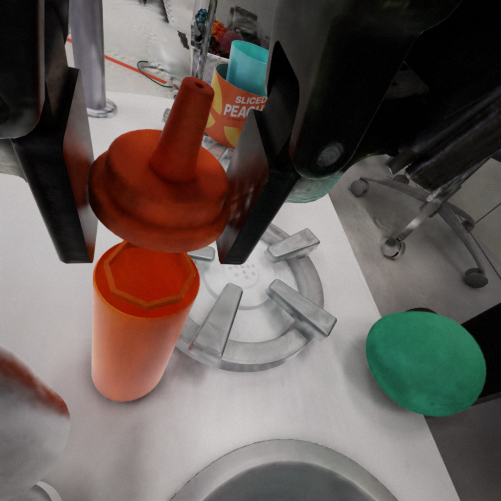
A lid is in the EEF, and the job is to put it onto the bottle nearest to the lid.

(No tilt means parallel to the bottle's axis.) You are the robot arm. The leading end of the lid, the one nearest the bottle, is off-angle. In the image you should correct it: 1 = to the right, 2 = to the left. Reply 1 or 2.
1
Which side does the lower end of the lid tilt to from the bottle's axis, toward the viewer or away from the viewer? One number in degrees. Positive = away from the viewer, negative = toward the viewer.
+3
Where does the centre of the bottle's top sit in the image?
[152, 267]
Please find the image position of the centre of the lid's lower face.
[164, 200]
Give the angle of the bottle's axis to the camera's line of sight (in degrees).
36°
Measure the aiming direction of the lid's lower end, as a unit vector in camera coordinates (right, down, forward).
[-0.38, 0.58, 0.72]
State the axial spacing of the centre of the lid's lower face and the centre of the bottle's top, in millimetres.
29.9 mm
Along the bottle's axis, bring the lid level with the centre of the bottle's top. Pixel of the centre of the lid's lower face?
[154, 267]
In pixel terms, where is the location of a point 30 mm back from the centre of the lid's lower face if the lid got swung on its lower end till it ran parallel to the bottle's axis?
[180, 81]
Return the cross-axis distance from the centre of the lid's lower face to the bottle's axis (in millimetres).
0.7 mm
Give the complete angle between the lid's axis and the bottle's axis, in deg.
4°
